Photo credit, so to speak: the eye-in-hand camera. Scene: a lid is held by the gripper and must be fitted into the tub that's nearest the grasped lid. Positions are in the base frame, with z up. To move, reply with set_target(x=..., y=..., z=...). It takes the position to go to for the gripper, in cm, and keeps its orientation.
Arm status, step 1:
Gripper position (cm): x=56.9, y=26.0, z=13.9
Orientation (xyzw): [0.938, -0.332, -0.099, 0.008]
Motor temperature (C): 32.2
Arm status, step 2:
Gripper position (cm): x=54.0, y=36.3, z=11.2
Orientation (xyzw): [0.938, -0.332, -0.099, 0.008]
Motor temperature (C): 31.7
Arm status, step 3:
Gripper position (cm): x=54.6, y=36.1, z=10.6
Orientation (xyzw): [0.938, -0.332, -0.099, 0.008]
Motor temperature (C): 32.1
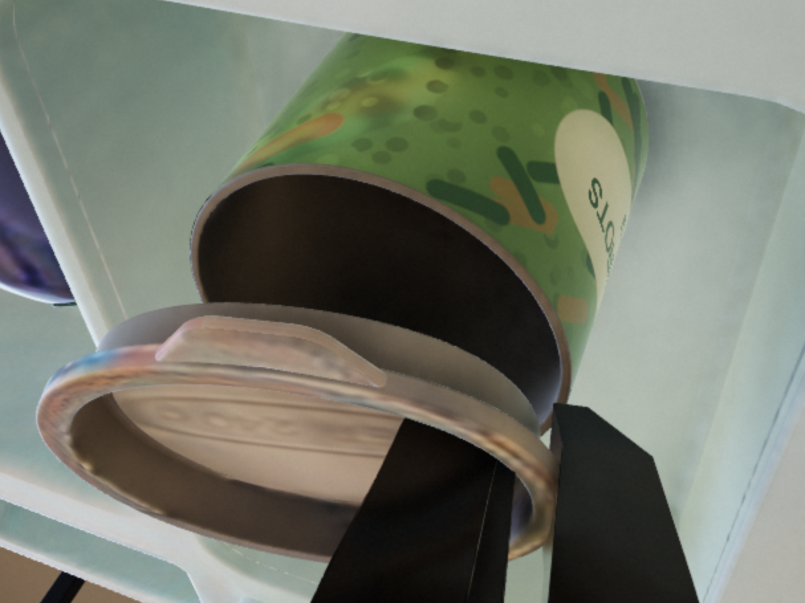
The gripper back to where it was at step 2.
set_target(x=54.0, y=36.3, z=11.2)
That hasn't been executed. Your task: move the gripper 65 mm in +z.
set_target(x=54.6, y=36.1, z=17.1)
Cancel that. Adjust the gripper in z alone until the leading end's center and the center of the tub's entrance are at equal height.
set_target(x=54.6, y=36.1, z=8.4)
